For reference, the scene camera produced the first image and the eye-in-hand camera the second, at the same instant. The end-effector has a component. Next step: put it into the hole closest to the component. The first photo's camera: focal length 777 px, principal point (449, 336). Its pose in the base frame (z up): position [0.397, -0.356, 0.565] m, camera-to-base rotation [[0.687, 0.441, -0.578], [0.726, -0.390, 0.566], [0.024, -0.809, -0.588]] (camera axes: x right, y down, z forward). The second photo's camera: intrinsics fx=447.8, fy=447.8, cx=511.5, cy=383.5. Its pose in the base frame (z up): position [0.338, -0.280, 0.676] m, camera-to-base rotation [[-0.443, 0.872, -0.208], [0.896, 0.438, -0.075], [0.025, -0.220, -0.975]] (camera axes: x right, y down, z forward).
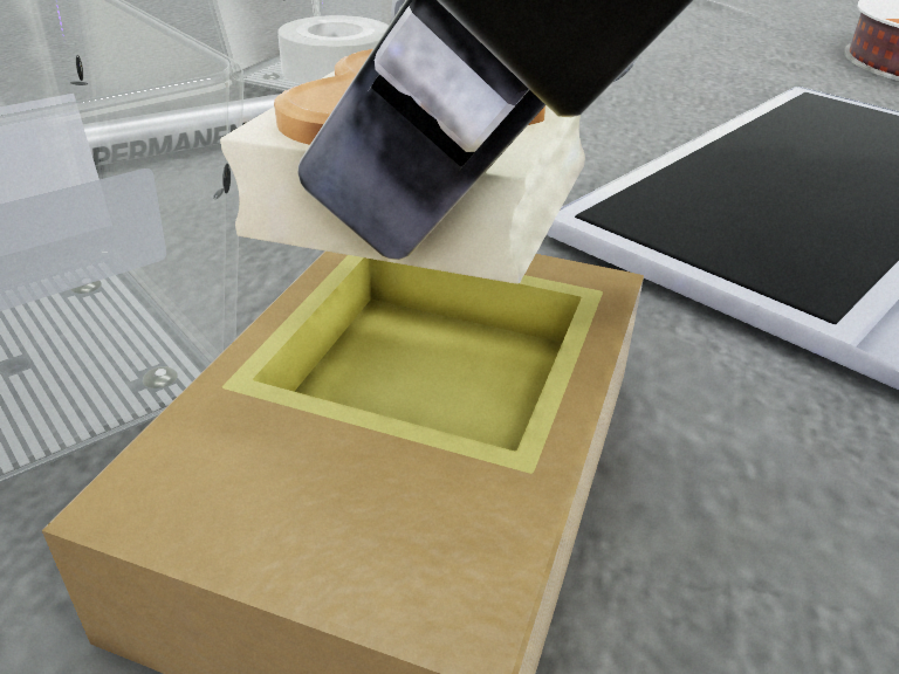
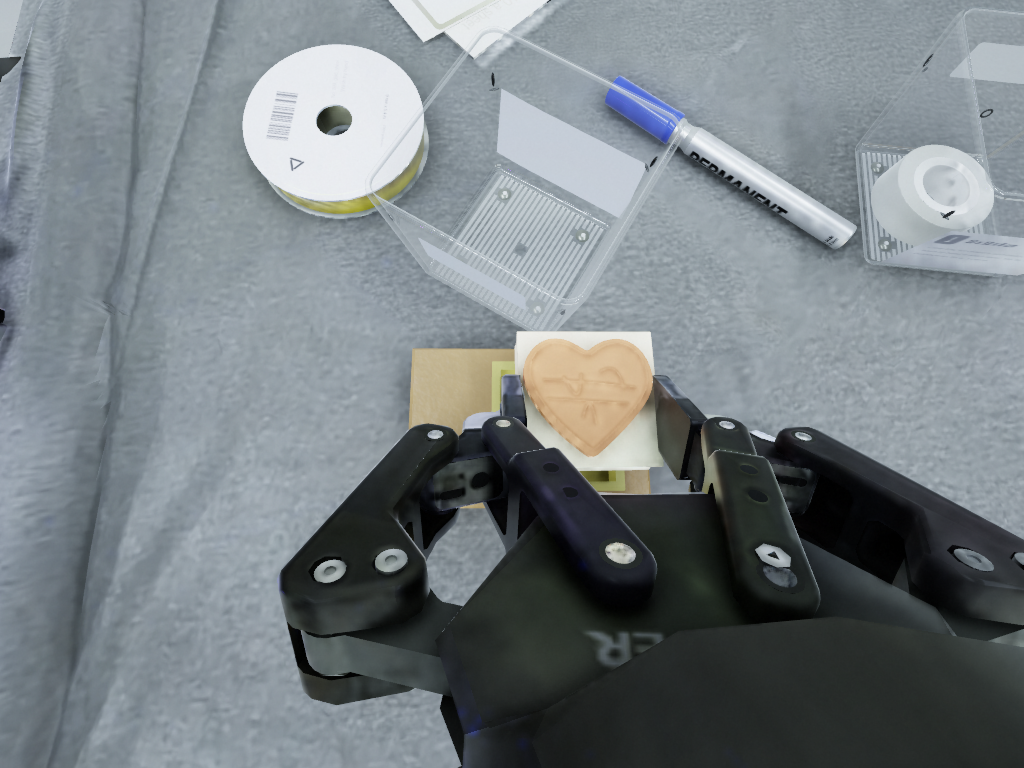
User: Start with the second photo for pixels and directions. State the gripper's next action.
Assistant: Swing the component's back end 2° toward the bottom of the picture, pivoting on its bottom. Move the component 5.7 mm left and 3.5 mm toward the bottom of the picture. Then guide it straight in.
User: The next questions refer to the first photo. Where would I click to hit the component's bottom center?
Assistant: (425, 198)
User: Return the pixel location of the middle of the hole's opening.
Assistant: (430, 335)
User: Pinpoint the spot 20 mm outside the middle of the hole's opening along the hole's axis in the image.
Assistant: (431, 249)
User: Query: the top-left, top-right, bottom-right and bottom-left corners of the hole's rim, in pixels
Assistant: (369, 252), (581, 296), (516, 451), (251, 380)
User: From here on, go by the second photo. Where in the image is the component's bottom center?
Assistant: (579, 406)
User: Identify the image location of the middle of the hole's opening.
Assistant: (556, 424)
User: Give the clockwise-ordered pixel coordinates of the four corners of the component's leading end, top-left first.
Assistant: (514, 346), (636, 346), (647, 470), (516, 471)
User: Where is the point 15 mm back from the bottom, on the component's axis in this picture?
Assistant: (586, 398)
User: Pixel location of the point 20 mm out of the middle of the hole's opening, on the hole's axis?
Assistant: (562, 417)
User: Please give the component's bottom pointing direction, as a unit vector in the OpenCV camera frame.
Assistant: [-0.04, 0.26, 0.97]
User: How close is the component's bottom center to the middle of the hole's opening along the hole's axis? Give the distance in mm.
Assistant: 27.3 mm
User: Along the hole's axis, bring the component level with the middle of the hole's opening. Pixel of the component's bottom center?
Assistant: (568, 416)
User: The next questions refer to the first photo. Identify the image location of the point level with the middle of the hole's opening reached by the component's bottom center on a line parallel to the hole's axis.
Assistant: (424, 316)
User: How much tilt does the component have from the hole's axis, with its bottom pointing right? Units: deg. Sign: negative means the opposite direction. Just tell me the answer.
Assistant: 2
